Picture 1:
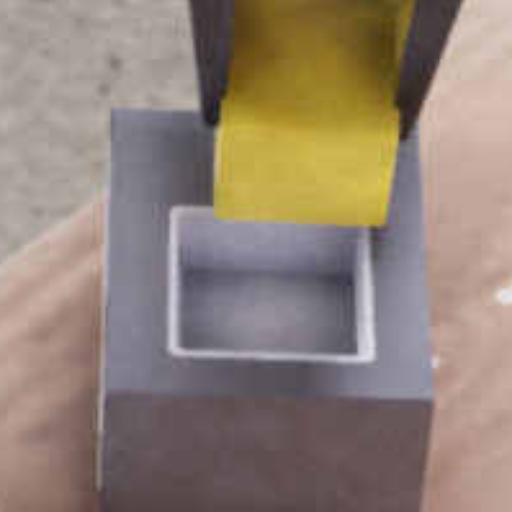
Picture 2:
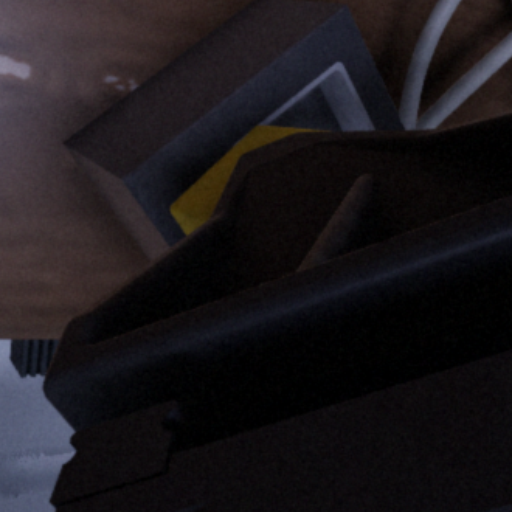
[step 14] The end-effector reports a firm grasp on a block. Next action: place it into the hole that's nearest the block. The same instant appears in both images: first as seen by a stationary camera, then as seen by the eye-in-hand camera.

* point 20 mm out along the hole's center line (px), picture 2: [376, 181]
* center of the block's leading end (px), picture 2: [244, 214]
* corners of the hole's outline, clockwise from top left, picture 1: [177, 211], [360, 218], [366, 356], [176, 349]
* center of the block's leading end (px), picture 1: [299, 154]

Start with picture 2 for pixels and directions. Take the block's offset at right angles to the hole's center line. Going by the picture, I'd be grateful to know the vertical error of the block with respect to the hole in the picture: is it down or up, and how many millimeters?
Down, 16 mm

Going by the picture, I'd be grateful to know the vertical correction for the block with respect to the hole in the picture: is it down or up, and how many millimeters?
Up, 16 mm
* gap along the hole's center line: 5 mm

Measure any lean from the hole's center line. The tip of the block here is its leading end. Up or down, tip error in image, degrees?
Down 9°

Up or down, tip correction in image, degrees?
Up 9°
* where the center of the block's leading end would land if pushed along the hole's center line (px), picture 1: [297, 179]
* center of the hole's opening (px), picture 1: [270, 282]
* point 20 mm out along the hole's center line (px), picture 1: [279, 186]
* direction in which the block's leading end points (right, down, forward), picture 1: [-0.02, 0.58, 0.81]

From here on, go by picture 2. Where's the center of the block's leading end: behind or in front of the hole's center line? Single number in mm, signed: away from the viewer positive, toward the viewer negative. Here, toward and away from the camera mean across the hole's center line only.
-14

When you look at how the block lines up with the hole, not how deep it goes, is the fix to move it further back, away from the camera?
Yes
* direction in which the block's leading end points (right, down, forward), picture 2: [-0.64, -0.15, 0.75]

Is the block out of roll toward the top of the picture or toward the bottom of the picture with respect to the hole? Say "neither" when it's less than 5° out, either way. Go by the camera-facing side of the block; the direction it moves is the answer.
neither
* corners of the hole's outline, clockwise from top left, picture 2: [238, 148], [338, 67], [389, 170], [299, 248]
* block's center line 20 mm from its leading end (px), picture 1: [308, 77]

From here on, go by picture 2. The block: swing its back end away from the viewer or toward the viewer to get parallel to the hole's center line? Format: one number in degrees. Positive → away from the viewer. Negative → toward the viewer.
-6

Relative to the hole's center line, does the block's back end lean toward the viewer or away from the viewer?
away
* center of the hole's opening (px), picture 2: [318, 160]
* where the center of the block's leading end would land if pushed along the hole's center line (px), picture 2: [231, 207]

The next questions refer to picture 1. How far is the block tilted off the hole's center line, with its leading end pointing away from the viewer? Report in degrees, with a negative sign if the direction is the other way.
11

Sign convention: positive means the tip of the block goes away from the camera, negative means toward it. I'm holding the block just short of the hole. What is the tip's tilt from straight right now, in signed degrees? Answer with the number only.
11
